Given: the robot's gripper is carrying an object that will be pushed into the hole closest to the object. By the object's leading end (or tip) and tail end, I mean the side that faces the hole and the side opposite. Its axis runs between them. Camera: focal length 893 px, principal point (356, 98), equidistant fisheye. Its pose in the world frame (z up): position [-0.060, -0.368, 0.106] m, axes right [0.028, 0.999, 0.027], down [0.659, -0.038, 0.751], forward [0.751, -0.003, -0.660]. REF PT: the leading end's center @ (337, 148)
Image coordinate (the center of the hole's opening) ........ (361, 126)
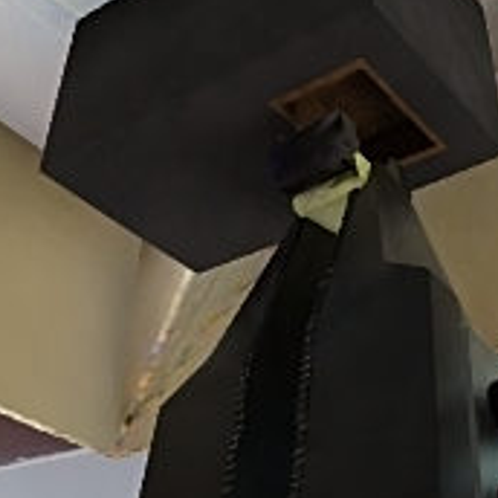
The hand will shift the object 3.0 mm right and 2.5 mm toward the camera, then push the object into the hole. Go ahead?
Not yet. Tilt the object's tail end 8° left, pivoting on its leading end. Roll it 3° counterclockwise, as seen from its tail end. Then make that move, and push it straight in.
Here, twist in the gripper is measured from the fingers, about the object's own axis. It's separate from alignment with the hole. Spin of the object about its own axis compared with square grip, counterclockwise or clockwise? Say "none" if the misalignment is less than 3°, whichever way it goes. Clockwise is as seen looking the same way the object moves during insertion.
Clockwise
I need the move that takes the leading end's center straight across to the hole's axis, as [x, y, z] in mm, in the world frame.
[-2.4, 3.1, 0.0]
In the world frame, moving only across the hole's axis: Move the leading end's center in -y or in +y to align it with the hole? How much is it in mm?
3.1 mm +y
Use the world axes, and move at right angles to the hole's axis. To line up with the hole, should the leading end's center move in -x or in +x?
-x
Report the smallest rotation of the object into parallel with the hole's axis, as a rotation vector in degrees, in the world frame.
[8, -1, 0]
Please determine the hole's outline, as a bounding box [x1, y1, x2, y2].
[281, 68, 436, 176]
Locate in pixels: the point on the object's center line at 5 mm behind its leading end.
(343, 179)
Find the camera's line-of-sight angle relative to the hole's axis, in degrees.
51
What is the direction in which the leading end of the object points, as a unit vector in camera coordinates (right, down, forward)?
[-0.16, -0.75, 0.64]
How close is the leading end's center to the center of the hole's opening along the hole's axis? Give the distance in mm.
1.4 mm
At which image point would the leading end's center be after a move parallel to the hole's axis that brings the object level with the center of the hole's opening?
(337, 139)
